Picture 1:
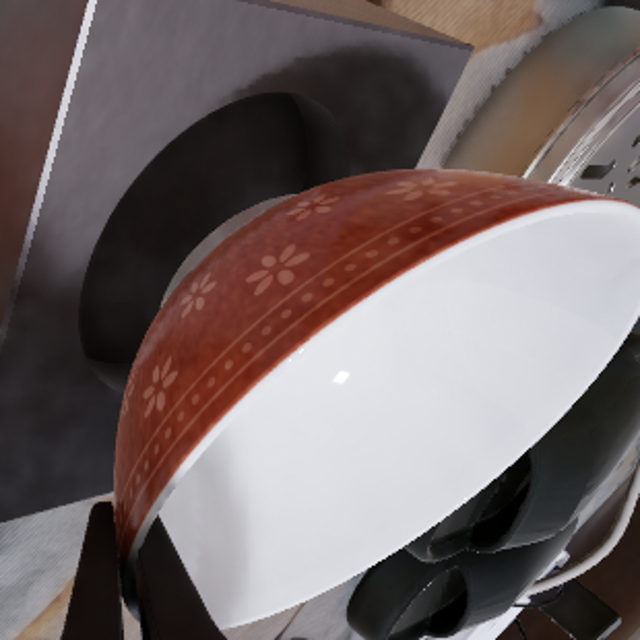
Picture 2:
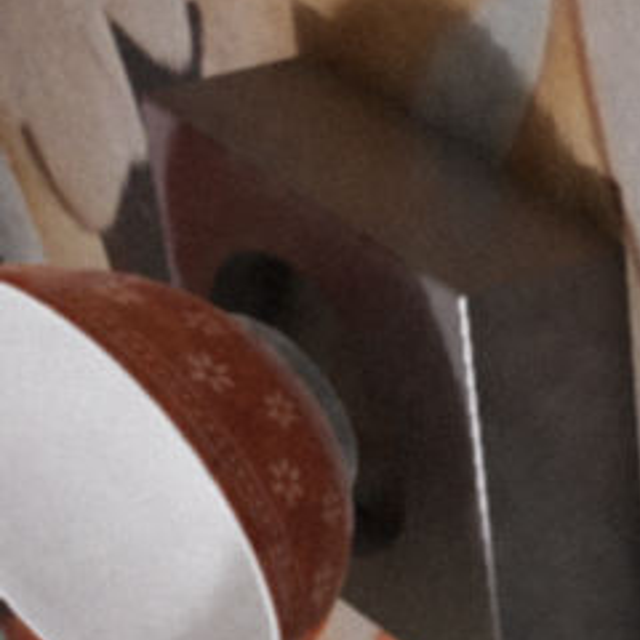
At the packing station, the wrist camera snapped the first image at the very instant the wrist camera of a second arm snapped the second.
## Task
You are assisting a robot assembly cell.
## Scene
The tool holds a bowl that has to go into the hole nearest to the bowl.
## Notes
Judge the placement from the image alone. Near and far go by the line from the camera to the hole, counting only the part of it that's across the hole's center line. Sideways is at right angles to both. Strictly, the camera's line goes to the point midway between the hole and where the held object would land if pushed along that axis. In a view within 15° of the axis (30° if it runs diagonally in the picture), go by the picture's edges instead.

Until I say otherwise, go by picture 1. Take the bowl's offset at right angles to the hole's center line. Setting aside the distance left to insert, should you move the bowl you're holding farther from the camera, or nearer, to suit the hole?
Nearer
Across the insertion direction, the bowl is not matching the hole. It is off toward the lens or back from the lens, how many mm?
Back from the lens, 4 mm.
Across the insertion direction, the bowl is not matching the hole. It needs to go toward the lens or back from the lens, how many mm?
Toward the lens, 4 mm.
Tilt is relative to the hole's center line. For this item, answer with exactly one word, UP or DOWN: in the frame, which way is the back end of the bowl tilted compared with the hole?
DOWN
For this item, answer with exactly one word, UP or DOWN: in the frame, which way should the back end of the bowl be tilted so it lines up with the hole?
UP
